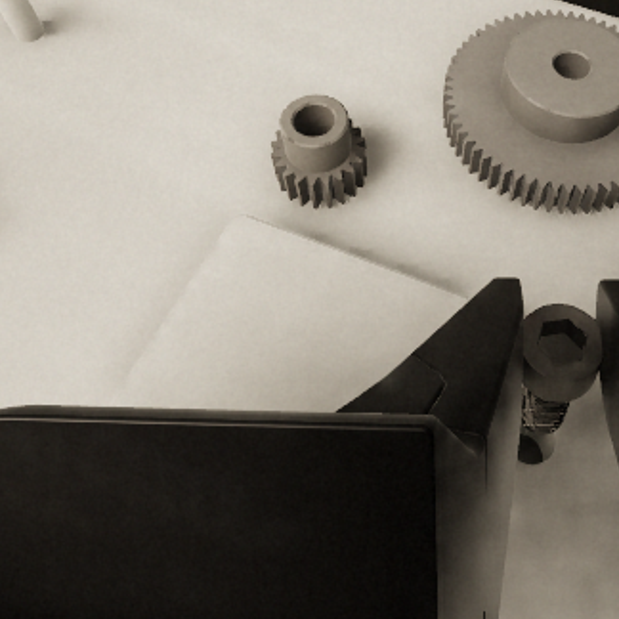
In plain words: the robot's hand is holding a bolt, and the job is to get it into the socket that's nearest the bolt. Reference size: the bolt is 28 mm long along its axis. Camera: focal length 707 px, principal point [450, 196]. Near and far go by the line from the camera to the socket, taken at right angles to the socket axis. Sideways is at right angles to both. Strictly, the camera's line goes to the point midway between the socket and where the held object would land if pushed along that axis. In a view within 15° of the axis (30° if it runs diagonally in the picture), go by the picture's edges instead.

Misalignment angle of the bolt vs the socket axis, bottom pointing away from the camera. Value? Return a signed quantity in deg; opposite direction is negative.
-2

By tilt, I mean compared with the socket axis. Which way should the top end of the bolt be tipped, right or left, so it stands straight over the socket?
It should be tipped right.

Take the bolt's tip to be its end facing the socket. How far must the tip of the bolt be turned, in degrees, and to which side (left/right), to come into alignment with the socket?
5 degrees, left

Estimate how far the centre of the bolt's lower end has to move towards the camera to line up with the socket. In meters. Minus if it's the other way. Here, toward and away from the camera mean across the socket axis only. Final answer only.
0.0023
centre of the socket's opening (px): [531, 438]
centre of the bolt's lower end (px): [540, 411]
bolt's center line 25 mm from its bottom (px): [559, 350]
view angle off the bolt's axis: 22°
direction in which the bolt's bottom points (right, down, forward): [-0.01, 0.61, 0.79]
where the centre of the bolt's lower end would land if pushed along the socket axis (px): [533, 425]
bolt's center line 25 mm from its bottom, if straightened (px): [568, 362]
